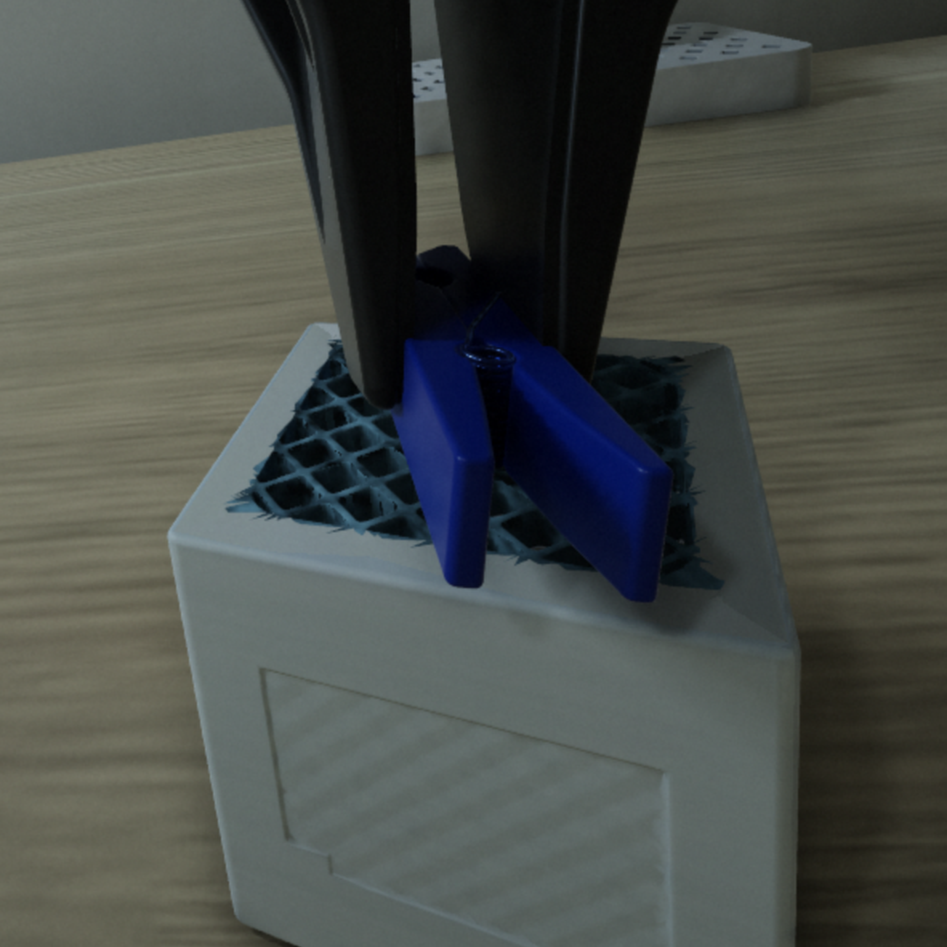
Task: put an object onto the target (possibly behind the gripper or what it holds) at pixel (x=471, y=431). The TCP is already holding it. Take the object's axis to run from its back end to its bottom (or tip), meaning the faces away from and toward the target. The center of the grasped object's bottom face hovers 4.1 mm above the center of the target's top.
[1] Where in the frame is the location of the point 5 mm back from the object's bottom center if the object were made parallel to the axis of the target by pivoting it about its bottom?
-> [446, 357]
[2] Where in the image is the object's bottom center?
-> [451, 416]
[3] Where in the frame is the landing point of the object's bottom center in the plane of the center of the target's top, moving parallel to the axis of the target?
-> [455, 462]
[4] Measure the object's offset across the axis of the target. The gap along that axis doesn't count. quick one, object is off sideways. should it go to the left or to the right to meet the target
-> to the right
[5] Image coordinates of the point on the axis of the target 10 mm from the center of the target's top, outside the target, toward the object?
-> [462, 320]
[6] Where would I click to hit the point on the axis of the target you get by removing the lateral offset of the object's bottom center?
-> [467, 386]
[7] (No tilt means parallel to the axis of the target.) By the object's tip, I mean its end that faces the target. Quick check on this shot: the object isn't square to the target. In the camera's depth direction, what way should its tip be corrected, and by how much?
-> Away from the camera, 6.1°
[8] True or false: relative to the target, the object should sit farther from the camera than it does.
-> True
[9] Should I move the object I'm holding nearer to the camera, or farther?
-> I should move it farther.
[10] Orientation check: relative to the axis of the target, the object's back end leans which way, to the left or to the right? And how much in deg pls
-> Right, 8.5°
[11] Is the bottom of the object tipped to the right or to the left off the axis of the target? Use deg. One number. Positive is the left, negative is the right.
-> 8.5
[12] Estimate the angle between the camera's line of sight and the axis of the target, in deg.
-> 58.9°
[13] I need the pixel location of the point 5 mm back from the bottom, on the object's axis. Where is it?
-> [456, 355]
